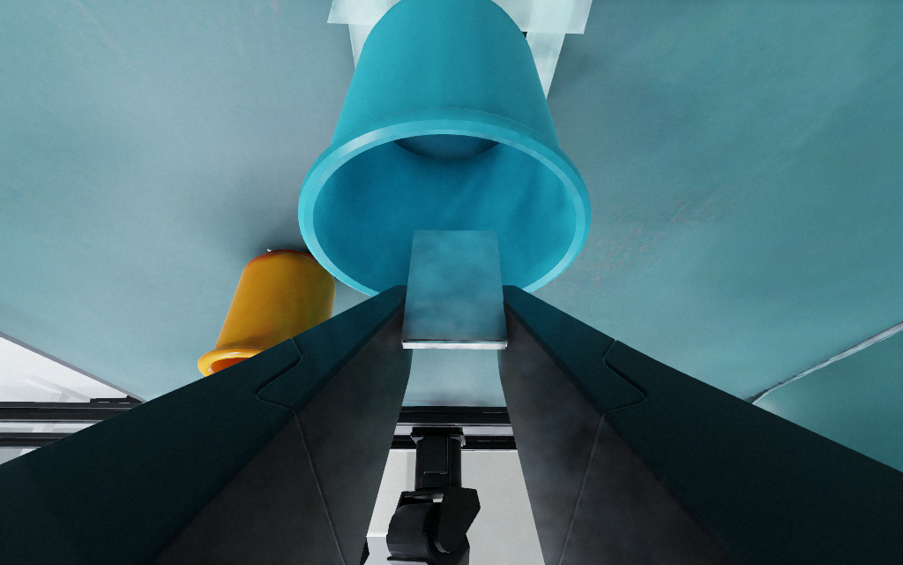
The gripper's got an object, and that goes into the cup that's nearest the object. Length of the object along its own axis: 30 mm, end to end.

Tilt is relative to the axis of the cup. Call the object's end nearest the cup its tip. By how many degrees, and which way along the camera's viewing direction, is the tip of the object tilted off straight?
11° away from the camera

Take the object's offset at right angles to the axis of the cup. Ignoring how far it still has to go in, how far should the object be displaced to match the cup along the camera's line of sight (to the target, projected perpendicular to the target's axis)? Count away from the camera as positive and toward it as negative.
-5.8 mm

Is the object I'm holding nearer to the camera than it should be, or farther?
It's farther than it should be.

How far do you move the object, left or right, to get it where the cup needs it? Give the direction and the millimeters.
2.4 mm left

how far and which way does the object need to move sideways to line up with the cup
2.4 mm left

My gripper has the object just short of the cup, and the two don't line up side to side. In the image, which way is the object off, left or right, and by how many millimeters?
Right, 2.4 mm
